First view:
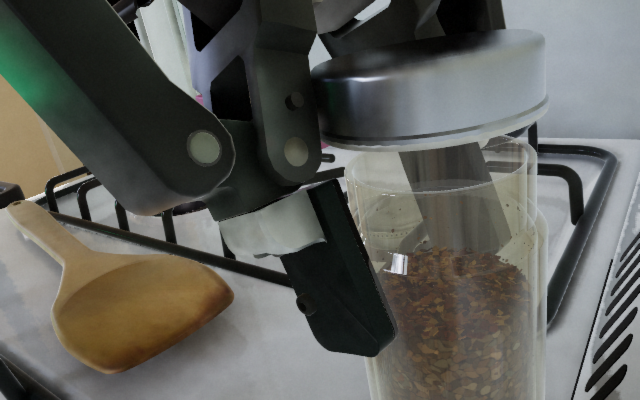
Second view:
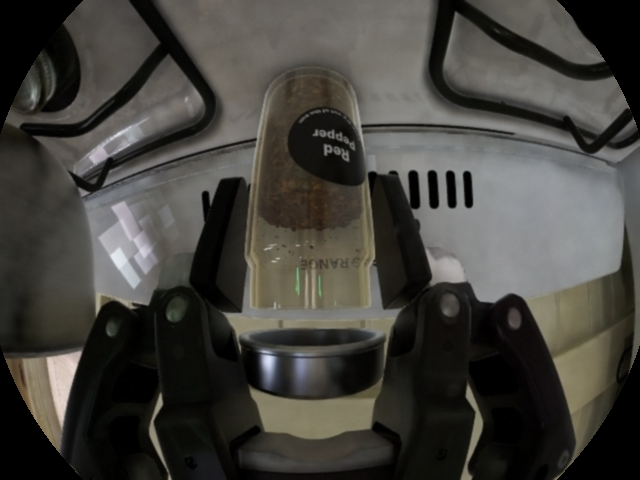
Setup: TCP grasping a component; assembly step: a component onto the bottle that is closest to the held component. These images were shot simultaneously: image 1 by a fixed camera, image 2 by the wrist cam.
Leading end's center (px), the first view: [425, 117]
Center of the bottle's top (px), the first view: [435, 157]
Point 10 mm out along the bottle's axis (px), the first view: [431, 111]
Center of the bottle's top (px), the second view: [310, 308]
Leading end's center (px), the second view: [312, 334]
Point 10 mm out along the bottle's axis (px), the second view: [310, 338]
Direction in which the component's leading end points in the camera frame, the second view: [-0.02, -0.96, 0.27]
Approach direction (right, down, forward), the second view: [-0.02, -0.97, 0.26]
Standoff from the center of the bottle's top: 8.4 mm
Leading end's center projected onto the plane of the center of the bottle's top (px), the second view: [311, 308]
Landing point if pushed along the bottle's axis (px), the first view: [429, 156]

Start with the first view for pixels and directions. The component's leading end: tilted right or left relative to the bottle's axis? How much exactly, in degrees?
Right, 0.5 degrees

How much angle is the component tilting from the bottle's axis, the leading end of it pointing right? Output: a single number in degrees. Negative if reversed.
0.5

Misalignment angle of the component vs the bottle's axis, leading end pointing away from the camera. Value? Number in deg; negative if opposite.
-0.7

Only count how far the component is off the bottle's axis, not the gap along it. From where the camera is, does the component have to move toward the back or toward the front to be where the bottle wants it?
front

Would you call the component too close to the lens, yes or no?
No
